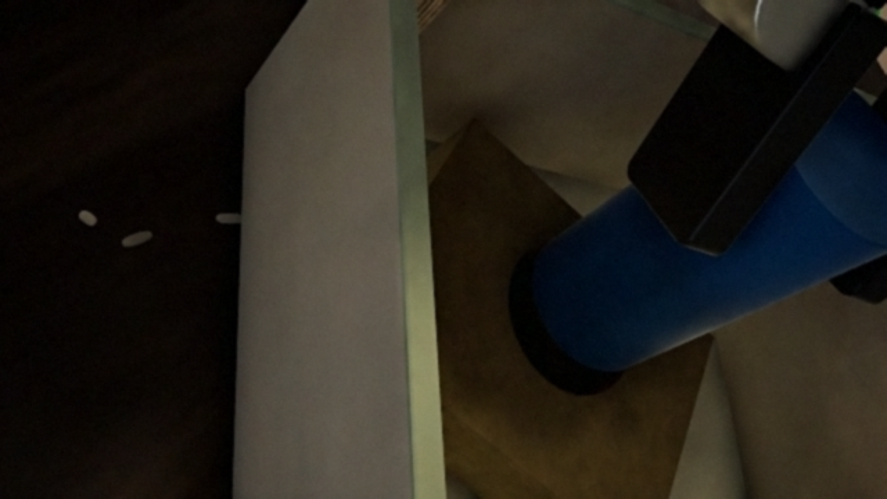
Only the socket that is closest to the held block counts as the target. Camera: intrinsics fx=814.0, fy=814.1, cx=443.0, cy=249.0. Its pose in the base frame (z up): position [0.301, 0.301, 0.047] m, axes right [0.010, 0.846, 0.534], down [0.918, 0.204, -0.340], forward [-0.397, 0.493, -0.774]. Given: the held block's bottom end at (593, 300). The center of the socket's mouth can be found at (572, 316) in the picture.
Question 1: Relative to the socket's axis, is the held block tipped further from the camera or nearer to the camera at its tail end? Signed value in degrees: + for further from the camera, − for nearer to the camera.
-1.8
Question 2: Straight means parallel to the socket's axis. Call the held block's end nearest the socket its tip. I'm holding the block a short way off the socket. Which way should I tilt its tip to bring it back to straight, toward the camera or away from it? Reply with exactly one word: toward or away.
toward
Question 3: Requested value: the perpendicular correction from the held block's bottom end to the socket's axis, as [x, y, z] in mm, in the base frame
[2.6, -2.4, 0.0]
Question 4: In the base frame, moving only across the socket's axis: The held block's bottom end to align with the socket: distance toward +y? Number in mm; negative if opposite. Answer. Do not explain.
-2.4
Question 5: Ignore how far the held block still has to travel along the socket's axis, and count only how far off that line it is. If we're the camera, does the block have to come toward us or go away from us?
toward us
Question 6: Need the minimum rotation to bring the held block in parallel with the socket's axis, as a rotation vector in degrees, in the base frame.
[-4, 3, 0]
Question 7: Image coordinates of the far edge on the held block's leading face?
(639, 280)
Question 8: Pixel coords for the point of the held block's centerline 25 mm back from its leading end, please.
(681, 250)
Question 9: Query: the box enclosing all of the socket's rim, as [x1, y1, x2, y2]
[508, 241, 631, 395]
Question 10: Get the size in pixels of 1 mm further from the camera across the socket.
3.5
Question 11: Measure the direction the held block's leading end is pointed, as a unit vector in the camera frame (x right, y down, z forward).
[-0.48, 0.40, 0.78]
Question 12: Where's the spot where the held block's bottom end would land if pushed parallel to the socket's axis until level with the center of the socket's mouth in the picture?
(580, 305)
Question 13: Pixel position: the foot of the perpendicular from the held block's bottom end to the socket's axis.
(585, 310)
